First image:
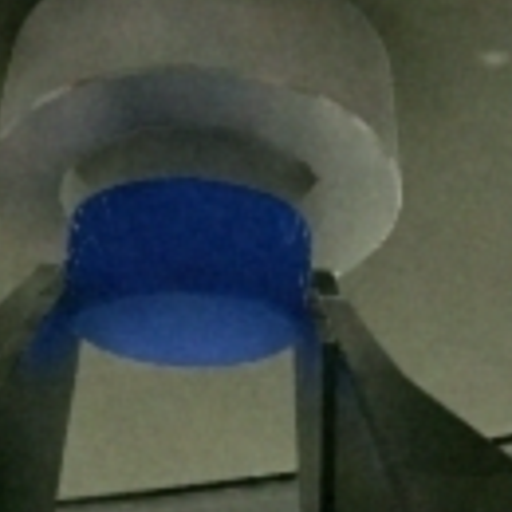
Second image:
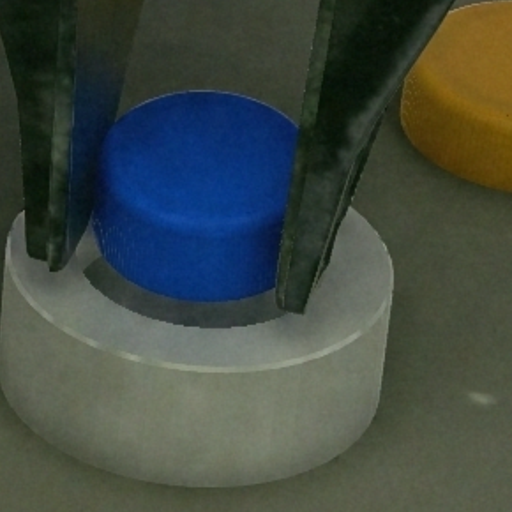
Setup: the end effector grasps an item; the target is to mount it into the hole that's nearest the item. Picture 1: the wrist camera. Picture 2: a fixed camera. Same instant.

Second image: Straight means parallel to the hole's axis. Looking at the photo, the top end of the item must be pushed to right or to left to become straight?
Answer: right
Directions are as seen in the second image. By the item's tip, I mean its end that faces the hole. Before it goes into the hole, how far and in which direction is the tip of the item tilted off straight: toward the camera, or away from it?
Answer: 8° away from the camera
